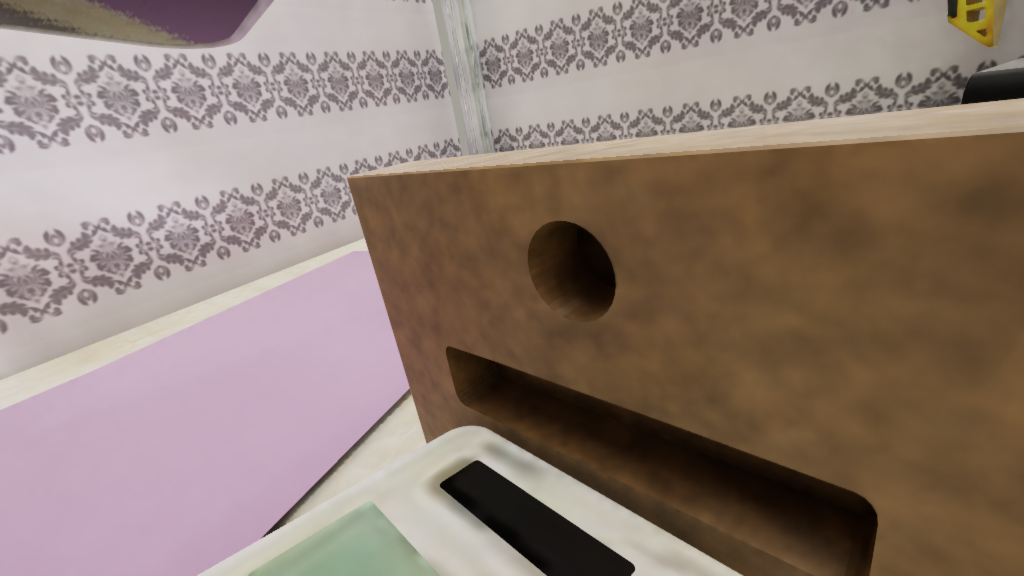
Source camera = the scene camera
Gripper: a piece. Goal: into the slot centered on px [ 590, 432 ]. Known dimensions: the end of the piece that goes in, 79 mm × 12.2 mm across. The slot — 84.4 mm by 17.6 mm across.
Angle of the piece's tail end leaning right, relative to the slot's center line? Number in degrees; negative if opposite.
-6
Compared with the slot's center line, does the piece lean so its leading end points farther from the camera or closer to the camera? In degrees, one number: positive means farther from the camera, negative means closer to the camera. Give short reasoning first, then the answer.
Leading end at [599, 511]
10 mm back along its center line: [564, 544]
If it were straight, that would be at [568, 550]
The difference has a component of 1.1 px closer to the camera
At about 2.56 px/mm, that's 1.1 / 2.56 = 0.4 mm
Its tail end leans asin(0.4 / 10) = 2° that way, so its leading end points farther from the camera
Answer: +2
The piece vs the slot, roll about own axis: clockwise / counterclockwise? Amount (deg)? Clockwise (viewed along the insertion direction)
2 degrees counterclockwise
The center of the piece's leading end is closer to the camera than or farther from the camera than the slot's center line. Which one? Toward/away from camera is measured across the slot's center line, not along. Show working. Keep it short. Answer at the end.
Leading end at [599, 511], slot at [590, 432]
Gap along the axis ≈ 4.0 mm
Pushed straight in, it lands at [611, 497]
Its miss has a component of 30.7 px farther from the camera
Scale that way ≈ 2.99 px/mm
Offset = 30.7 / 2.99 = 10.3 mm
Answer: Farther
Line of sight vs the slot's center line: 54 degrees
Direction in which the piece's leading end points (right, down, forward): [0.74, -0.28, 0.62]
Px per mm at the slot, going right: 5.6
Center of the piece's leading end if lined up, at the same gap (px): [577, 445]
